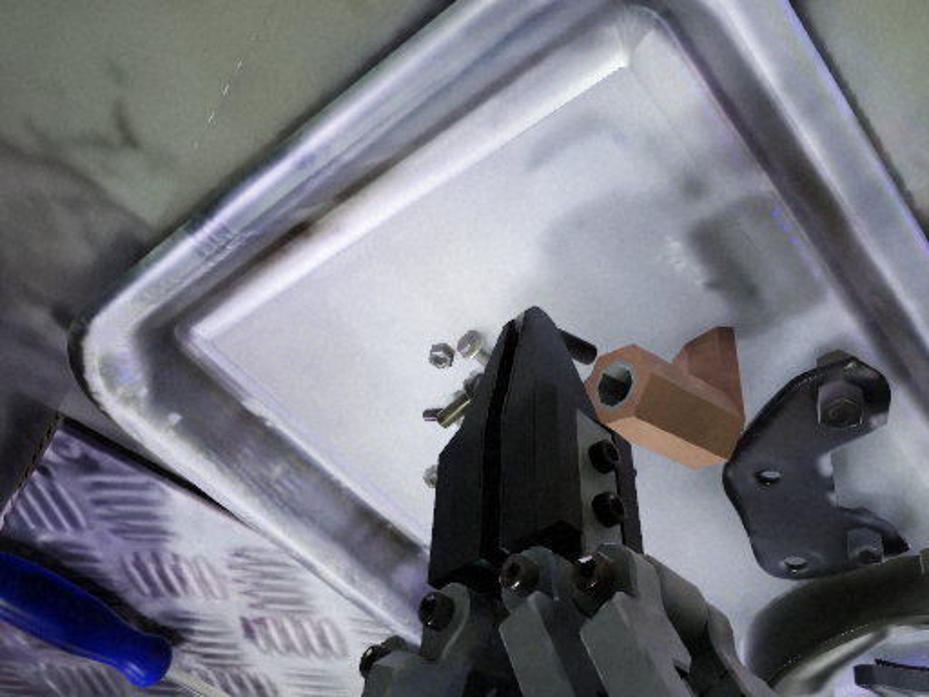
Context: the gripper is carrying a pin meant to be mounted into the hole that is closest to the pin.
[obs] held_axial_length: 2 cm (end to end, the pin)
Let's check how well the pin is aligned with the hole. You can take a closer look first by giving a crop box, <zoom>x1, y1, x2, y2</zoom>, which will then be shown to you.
<zoom>470, 280, 660, 470</zoom>
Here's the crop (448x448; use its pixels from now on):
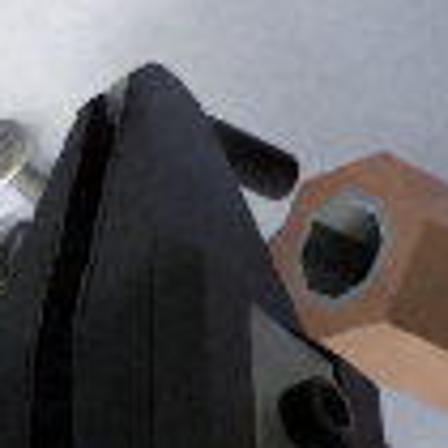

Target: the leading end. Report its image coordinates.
x=283, y=178

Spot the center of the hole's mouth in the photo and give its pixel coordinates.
x=340, y=248

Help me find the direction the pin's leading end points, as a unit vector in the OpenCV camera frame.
[0.80, 0.35, 0.50]

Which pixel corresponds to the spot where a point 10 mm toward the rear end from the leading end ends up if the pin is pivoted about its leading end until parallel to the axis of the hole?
x=207, y=140

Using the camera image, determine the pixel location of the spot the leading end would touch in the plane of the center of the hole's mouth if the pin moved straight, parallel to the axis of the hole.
x=334, y=204

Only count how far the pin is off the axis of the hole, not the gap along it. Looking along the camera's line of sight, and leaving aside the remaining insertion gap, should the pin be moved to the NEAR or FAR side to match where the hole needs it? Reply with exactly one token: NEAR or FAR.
NEAR

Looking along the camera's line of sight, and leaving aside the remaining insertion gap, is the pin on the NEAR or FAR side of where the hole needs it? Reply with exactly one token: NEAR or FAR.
FAR

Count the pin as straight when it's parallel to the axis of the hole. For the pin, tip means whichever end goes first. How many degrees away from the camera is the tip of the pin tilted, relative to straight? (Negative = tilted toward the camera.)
-4°

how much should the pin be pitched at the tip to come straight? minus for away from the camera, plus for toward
-4°
